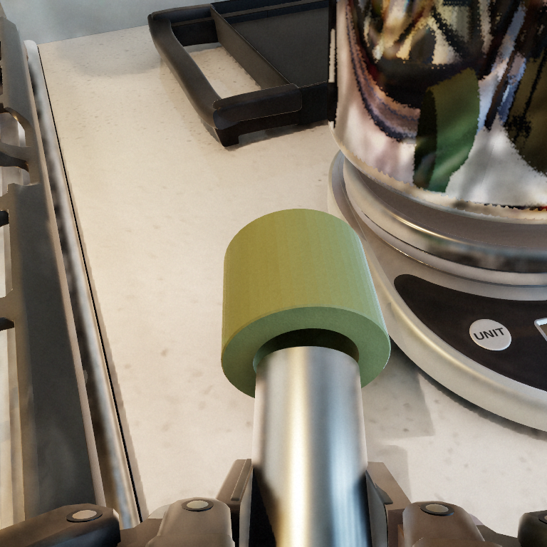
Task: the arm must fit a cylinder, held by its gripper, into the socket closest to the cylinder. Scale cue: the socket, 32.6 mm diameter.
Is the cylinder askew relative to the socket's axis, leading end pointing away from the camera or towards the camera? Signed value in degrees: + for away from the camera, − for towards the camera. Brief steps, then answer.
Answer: If it were straight, the cylinder would be seen about 56° from end-on
It's seen about 64° from end-on
Its tail end leans 64 - 56 = 8° away from the camera, so its leading end points towards the camera
Final answer: -8

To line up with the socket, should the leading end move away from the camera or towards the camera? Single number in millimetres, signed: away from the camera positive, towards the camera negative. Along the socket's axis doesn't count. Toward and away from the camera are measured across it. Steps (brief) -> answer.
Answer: Leading end at [307, 370], socket at [306, 361]
Gap along the axis ≈ 2.9 mm
Pushed straight in, it lands at [306, 362]
Its miss has a component of 0.5 px away from the camera
Scale that way ≈ 1.88 px/mm
Offset = 0.5 / 1.88 = 0.3 mm
Final answer: -0.3

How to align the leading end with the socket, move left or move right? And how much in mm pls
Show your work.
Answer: Leading end at [307, 370], socket at [306, 361]
Gap along the axis ≈ 2.9 mm
Pushed straight in, it lands at [306, 362]
Its miss has a component of 0.3 px right
Scale that way ≈ 3.26 px/mm
Offset = 0.3 / 3.26 = 0.1 mm
Final answer: 0.1 mm left

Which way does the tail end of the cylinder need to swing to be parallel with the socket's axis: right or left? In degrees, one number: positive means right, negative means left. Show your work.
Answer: Leading end at [307, 370]
30 mm back along its center line: [309, 474]
If it were straight, that would be at [320, 468]
The difference has a component of 11.6 px left
At about 3.83 px/mm, that's 11.6 / 3.83 = 3.0 mm
Its tail end leans asin(3.0 / 30) = 6° that way, so its leading end points right
Final answer: +6
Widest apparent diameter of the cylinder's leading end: 102 px
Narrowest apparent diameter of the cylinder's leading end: 46 px
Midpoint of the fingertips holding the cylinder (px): [308, 499]
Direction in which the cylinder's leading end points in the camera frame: [0.03, -0.79, 0.61]
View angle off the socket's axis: 55°
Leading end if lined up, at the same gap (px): [307, 370]
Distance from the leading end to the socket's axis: 0.3 mm
